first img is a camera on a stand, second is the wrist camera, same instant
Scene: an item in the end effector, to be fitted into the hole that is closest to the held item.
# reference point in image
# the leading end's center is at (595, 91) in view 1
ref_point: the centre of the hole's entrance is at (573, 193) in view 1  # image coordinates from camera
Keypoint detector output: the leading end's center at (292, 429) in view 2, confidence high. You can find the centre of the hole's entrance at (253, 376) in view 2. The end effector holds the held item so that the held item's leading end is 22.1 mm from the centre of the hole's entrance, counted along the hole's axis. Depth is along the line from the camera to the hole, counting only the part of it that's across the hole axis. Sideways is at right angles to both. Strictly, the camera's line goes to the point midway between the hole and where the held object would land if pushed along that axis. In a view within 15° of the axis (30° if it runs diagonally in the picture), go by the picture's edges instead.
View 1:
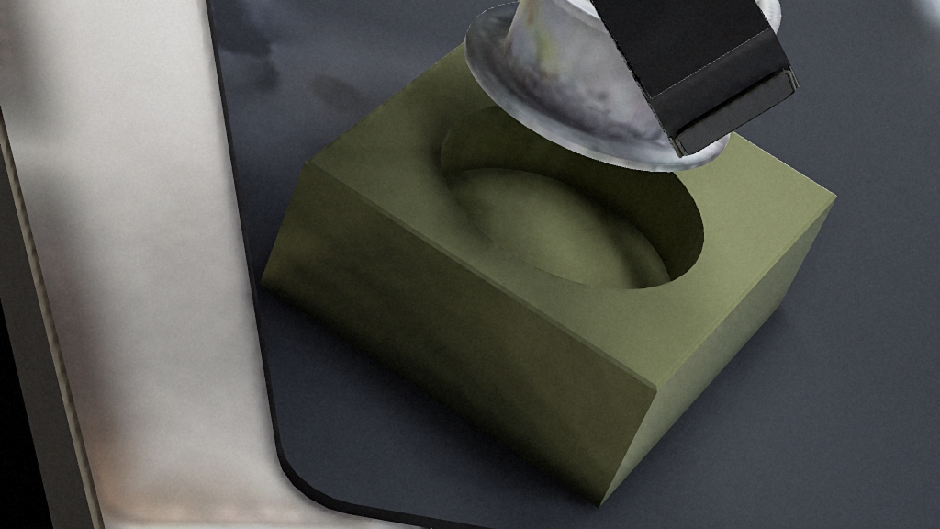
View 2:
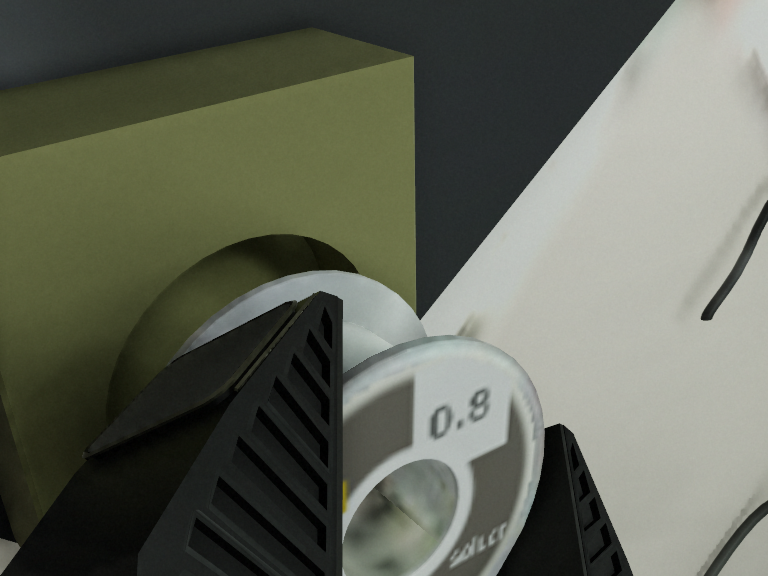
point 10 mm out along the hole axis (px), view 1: (589, 157)
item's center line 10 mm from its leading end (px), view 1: (612, 51)
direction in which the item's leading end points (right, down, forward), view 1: [-0.32, 0.77, 0.56]
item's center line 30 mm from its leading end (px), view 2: (404, 525)
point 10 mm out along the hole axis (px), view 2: (282, 400)
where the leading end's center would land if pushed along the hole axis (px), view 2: (226, 372)
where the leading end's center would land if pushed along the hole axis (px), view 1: (559, 172)
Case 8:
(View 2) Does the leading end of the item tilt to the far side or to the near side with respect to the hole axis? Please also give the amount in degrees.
far side, 3.3°
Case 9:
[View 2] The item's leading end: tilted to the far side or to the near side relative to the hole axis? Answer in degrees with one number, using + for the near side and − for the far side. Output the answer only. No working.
-3.3
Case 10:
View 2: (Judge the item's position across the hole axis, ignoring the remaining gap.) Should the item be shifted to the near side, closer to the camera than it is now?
No
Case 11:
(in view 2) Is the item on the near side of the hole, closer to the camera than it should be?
Yes
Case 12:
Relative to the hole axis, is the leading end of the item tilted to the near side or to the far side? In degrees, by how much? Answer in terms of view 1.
near side, 3.2°
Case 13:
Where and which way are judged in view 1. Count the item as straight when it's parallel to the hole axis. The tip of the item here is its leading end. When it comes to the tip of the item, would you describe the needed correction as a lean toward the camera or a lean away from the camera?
Away
